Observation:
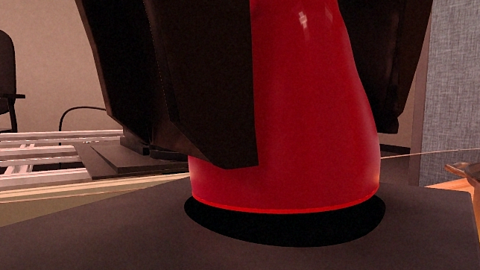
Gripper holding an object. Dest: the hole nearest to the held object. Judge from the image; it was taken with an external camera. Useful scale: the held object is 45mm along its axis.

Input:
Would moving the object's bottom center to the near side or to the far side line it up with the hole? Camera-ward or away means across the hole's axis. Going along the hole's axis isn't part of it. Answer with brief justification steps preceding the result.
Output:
Bottom at [288, 187], hole at [287, 203]
Gap along the axis ≈ 2.7 mm
Pushed straight in, it lands at [287, 199]
Its miss has a component of 4.0 px to the far side
Scale that way ≈ 1.31 px/mm
Offset = 4.0 / 1.31 = 3.1 mm
Answer: near side
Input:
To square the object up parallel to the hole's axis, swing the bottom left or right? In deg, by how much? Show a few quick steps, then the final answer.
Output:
Bottom at [288, 187]
30 mm back along its center line: [281, 44]
If it were straight, that would be at [290, 42]
The difference has a component of 8.3 px left
At about 4.91 px/mm, that's 8.3 / 4.91 = 1.7 mm
Its back end leans asin(1.7 / 30) = 3° that way, so its bottom points right
Answer: 3 degrees left
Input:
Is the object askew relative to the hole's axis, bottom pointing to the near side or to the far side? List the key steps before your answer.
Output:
If it were straight, the object would be seen about 76° from end-on
It's seen about 79° from end-on
Its back end leans 79 - 76 = 3° to the far side, so its bottom points to the near side
Answer: near side
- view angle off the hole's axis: 74 degrees
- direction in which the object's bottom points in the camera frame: [0.04, 0.99, 0.11]
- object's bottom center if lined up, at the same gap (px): [287, 191]
